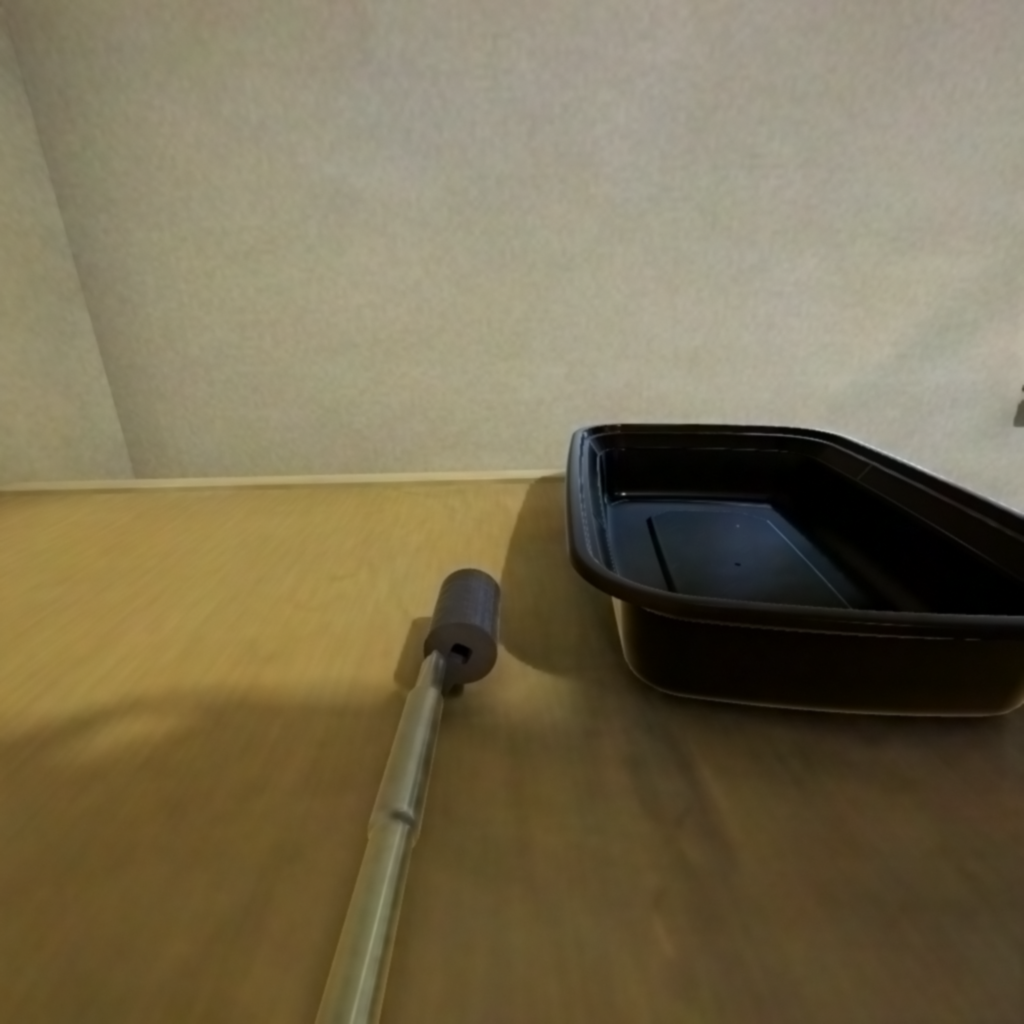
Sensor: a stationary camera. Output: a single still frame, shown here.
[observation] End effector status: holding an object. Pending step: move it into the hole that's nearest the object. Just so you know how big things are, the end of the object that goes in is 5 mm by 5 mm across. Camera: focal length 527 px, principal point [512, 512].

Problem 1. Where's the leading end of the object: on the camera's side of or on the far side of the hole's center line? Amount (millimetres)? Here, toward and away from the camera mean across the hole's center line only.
camera's side, 3.9 mm
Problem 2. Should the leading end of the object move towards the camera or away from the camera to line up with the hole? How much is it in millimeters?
away, 3.9 mm
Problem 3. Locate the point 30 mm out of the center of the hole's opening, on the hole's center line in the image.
[445, 737]
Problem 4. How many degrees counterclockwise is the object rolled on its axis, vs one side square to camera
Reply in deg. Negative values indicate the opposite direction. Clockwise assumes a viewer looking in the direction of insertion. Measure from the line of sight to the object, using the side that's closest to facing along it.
-28.9
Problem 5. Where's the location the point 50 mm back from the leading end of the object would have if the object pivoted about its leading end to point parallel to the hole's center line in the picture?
[393, 833]
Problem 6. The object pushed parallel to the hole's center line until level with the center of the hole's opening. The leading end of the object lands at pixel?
[440, 637]
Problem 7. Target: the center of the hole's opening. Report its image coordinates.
[460, 653]
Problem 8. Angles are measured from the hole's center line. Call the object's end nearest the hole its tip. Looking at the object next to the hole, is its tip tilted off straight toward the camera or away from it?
Its tip is tilted off away from the camera.
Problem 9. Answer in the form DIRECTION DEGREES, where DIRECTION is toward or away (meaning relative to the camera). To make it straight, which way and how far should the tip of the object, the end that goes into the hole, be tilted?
toward 8.6
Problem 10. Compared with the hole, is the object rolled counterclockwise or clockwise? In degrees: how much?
clockwise, 14.4°
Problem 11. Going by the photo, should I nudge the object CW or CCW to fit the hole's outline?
Nudge it 14.4° CCW.
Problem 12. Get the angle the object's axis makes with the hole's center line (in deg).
8.6°
